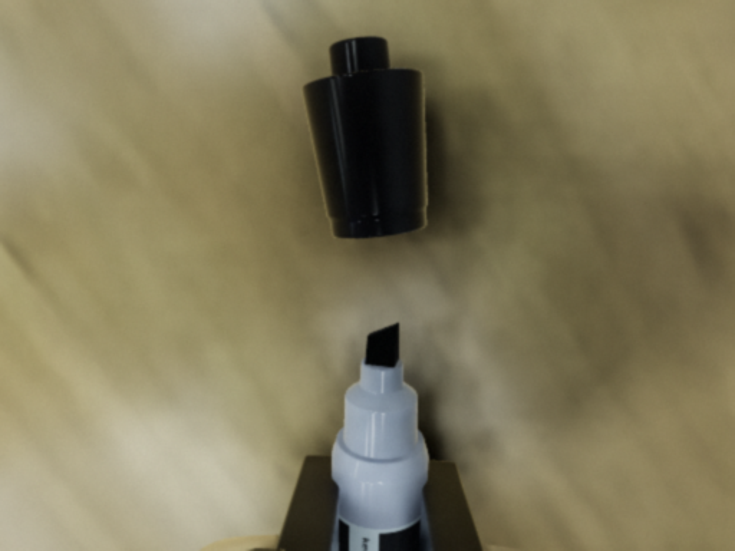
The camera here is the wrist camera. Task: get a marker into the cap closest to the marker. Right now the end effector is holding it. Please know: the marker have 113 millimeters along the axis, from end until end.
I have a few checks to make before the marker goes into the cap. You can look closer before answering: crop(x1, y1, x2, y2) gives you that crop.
crop(200, 150, 570, 520)
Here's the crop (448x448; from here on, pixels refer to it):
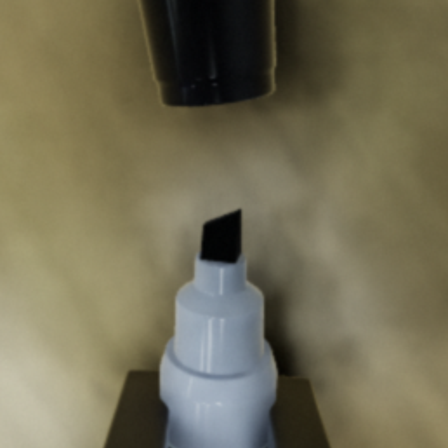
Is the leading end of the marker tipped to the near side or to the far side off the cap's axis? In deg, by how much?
near side, 3 deg
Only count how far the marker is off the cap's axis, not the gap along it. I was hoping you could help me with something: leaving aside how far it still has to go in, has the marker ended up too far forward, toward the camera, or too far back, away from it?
forward
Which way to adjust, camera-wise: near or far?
Far.
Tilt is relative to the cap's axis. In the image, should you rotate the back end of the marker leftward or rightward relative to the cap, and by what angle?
Rightward, 8°
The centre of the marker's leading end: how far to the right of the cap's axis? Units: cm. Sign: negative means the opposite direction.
-0.02
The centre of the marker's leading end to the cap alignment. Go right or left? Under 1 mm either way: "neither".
neither
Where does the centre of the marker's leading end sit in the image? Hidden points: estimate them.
(228, 209)
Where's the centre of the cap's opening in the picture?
(217, 96)
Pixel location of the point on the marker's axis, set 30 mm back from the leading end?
(223, 408)
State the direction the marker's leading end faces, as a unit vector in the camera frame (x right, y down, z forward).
[0.02, -0.97, -0.25]
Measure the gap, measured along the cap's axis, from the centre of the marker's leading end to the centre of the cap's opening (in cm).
1.45 cm
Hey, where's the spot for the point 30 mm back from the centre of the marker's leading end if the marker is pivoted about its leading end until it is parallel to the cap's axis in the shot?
(252, 412)
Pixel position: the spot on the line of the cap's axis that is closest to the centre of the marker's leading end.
(229, 202)
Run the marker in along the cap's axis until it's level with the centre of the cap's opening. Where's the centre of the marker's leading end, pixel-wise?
(216, 100)
